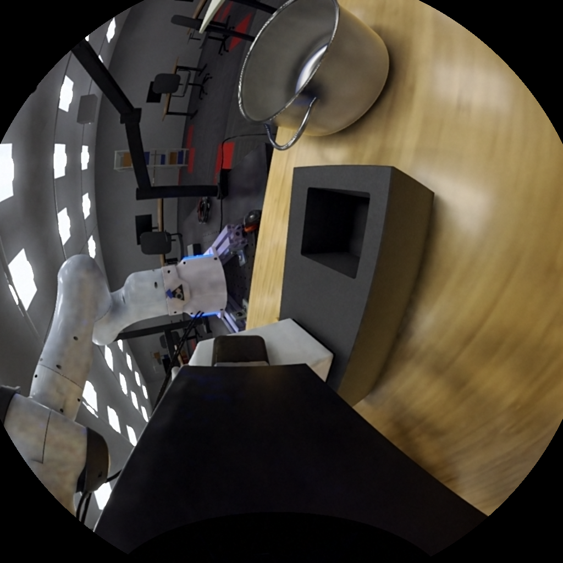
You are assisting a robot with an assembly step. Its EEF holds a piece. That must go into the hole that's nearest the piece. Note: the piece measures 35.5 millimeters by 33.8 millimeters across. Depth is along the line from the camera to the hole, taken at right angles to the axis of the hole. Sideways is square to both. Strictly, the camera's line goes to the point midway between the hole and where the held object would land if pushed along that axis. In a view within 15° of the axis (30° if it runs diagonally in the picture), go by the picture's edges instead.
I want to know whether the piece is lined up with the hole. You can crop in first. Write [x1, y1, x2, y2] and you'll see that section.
[250, 270, 390, 410]
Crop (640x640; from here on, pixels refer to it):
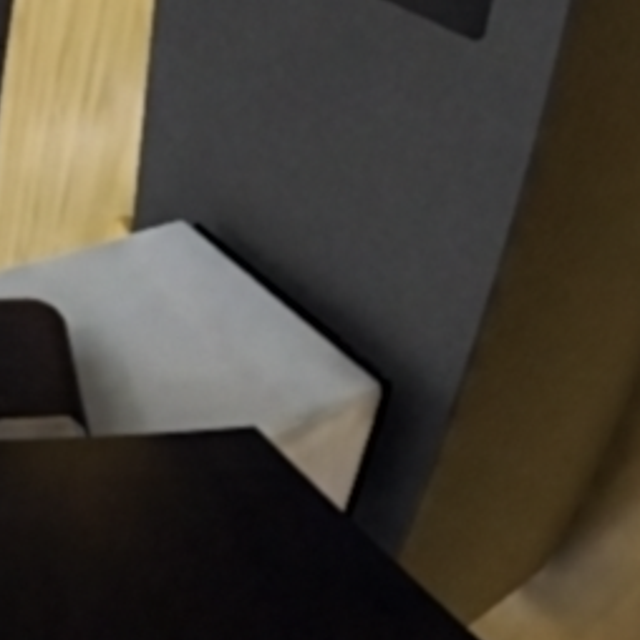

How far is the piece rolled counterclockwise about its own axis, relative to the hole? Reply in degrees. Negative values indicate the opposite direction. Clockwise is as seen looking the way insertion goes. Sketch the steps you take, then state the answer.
Across its leading end, its midline runs from (168, 324) to (351, 497)
Matched to the hole, that would run from (168, 324) to (351, 497)
So it's rolled about 0°
Answer: 0

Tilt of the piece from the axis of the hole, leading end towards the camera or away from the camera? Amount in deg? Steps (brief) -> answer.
If it were straight, the piece would be seen about 57° from end-on
It's seen about 58° from end-on
Its tail end leans 58 - 57 = 1° away from the camera, so its leading end points towards the camera
Answer: Towards, 1°

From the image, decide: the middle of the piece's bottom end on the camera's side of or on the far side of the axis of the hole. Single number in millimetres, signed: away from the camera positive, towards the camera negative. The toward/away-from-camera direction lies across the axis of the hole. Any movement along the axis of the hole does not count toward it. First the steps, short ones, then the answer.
Leading end at (252, 405), hole at (262, 402)
Gap along the axis ≈ 4.6 mm
Pushed straight in, it lands at (281, 392)
Its miss has a component of 21.0 px towards the camera
Scale that way ≈ 4.53 px/mm
Offset = 21.0 / 4.53 = 4.6 mm
Answer: -4.6

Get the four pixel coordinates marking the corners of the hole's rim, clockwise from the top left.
(193, 218), (395, 380), (329, 579), (166, 414)

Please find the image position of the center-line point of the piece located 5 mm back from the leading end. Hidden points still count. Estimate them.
(218, 419)

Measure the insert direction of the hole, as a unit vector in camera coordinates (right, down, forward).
[0.83, -0.14, 0.54]

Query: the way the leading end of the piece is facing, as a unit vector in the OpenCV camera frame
[0.84, -0.14, 0.53]

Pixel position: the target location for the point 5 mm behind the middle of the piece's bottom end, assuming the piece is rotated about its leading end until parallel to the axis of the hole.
(218, 419)

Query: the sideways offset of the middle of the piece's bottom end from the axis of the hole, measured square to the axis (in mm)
4.6 mm
